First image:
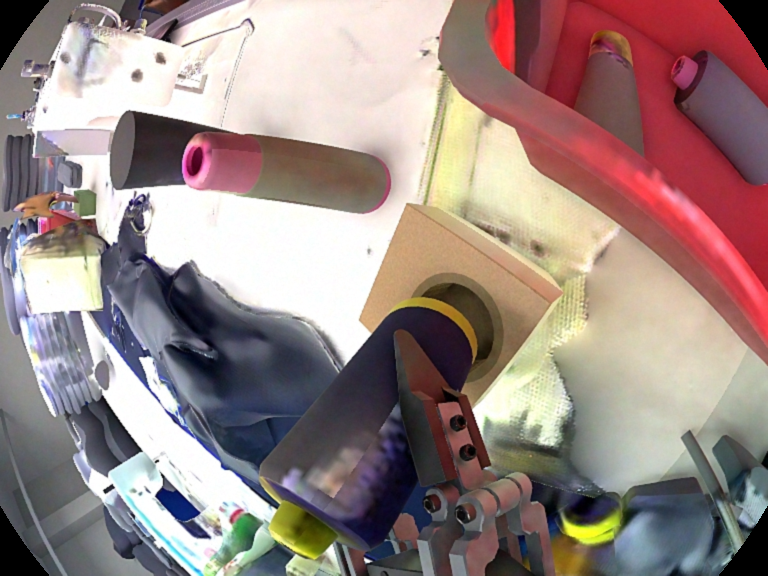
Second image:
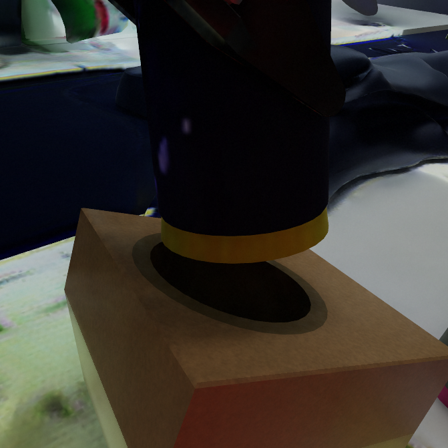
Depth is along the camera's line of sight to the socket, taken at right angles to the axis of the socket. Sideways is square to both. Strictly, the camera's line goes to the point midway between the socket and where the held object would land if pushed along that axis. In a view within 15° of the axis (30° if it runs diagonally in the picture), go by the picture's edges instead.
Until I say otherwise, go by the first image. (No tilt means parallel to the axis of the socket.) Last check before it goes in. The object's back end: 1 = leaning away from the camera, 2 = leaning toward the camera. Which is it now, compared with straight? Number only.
2

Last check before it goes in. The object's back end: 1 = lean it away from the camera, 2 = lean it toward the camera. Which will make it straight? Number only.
1

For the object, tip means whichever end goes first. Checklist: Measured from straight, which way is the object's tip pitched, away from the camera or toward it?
The tip is pitched 5° away from the camera.

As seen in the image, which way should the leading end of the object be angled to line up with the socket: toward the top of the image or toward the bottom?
bottom

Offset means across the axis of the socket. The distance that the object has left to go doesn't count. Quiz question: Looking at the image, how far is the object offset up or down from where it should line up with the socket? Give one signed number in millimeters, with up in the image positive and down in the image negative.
-1 mm

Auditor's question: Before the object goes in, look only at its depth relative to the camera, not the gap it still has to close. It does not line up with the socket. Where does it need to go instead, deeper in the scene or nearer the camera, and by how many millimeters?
Nearer the camera, 5 mm

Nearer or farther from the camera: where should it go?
nearer
